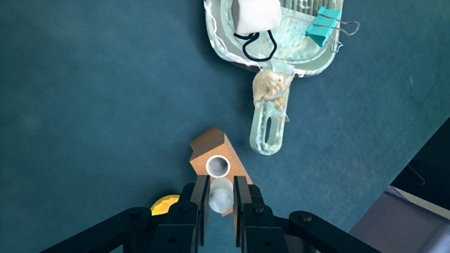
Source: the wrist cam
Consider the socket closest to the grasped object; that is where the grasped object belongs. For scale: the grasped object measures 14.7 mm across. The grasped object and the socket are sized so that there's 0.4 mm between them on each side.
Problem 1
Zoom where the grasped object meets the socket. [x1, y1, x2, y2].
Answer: [170, 130, 270, 230]
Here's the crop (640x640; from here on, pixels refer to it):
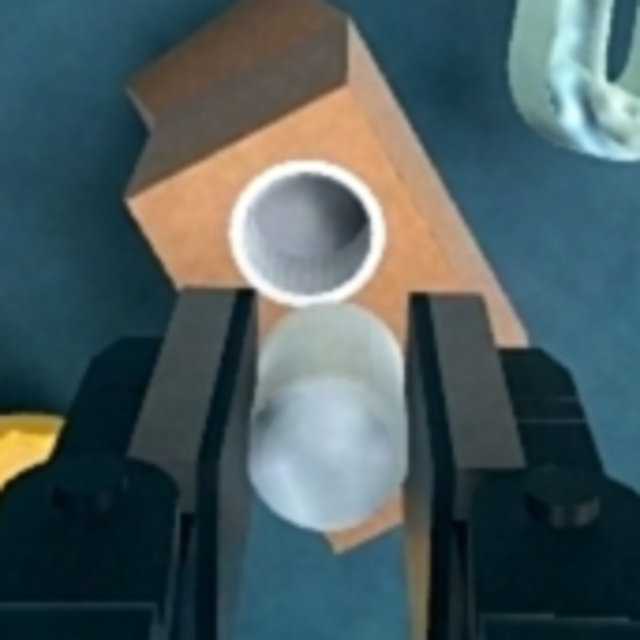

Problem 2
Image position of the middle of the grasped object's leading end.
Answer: [330, 366]

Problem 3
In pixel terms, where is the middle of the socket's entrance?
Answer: [307, 234]

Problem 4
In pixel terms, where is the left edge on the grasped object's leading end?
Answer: [256, 362]

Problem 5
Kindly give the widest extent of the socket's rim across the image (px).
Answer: 130 px

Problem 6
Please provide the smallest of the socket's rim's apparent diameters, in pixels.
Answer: 122 px

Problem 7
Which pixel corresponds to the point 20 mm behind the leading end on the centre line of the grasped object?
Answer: [327, 451]

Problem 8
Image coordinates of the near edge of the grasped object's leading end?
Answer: [334, 296]

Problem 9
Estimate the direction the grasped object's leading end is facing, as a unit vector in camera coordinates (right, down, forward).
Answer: [0.00, -0.15, 0.99]

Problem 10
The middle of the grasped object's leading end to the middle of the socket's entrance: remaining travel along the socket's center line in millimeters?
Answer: 33 mm

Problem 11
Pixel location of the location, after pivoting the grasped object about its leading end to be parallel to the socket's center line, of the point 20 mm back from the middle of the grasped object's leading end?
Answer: [326, 463]

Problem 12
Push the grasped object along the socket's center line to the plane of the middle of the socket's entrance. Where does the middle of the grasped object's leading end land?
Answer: [334, 248]

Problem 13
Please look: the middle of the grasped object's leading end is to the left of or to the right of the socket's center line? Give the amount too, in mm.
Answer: right, 3 mm

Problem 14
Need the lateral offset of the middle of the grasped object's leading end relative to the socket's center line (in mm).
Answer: 4 mm
